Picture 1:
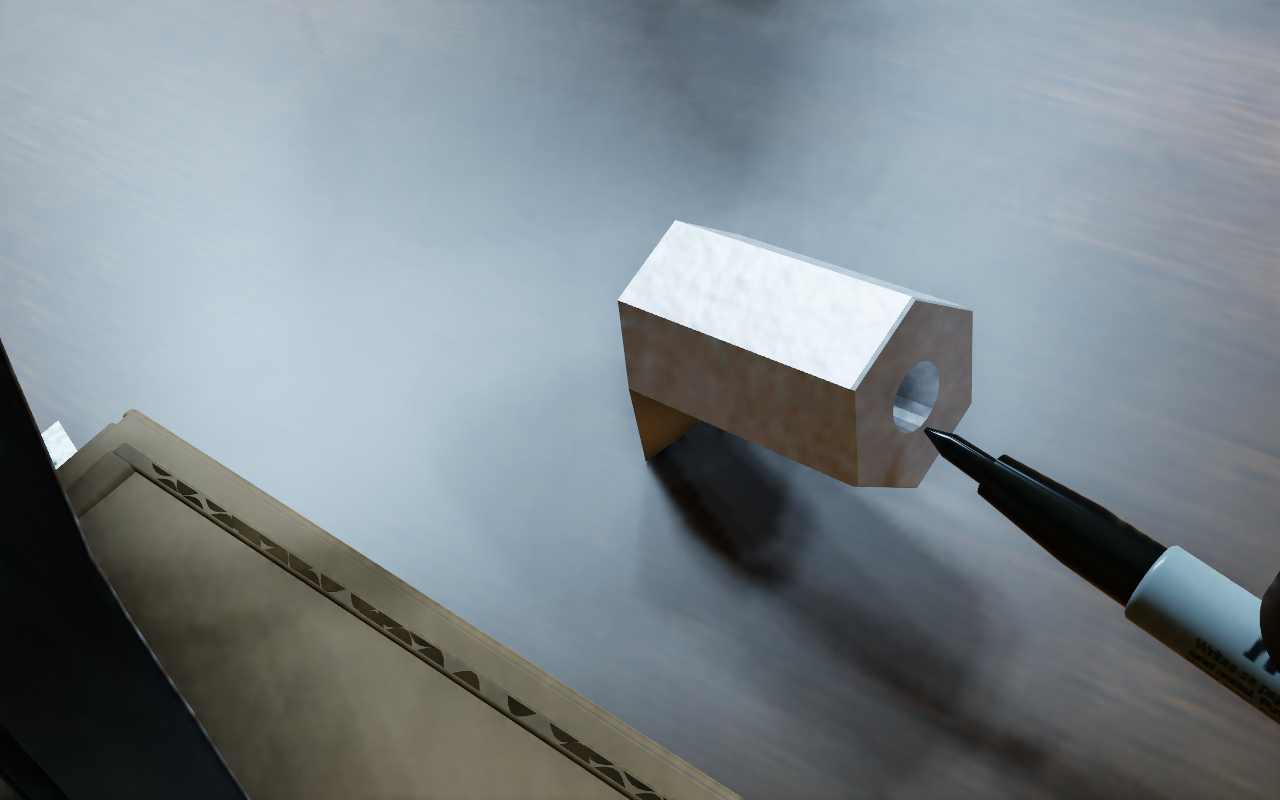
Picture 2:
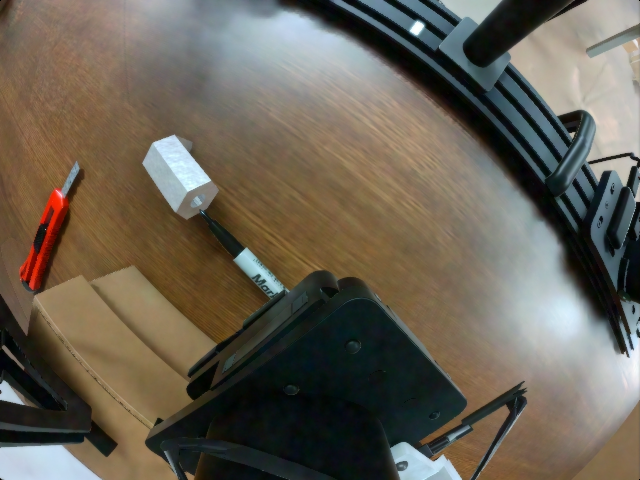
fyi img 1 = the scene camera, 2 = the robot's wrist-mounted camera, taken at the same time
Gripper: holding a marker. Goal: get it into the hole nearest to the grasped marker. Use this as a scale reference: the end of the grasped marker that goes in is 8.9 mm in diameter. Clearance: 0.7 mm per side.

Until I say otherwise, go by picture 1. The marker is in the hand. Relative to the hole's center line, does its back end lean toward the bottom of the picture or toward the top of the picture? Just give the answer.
down
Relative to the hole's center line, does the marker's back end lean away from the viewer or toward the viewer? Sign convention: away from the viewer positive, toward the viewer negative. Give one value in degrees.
12
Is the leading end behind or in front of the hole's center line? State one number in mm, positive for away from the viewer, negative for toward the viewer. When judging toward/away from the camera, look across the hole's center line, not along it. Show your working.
Picture 1: leading end at (925, 429), hole at (916, 397)
Picture 2: leading end at (199, 209), hole at (198, 200)
Let g be the gap along the axis, d the offset away from picture 1's camera, and s the offset downward in picture 1
s ≈ 3.7 mm
In picture 1 it looks 2.7 mm out along the axis: 0.86 g + 0.51 d - 0.01 s = 2.7
In picture 2 it looks -2.4 mm across the axis (right is positive): 0.84 d - 0.55 s = -2.4
Solving: g = 3.4 mm, d = -0.4 mm
=> -0.4
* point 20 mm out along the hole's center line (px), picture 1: (1042, 444)
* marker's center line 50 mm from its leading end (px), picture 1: (1256, 652)
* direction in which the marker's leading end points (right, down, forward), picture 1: [-0.72, -0.53, 0.45]
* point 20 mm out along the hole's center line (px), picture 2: (217, 225)
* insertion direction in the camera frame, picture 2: [-0.68, -0.72, 0.11]
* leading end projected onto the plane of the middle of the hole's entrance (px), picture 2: (196, 205)
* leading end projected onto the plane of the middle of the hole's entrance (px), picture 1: (905, 421)
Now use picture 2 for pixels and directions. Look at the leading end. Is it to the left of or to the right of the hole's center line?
left
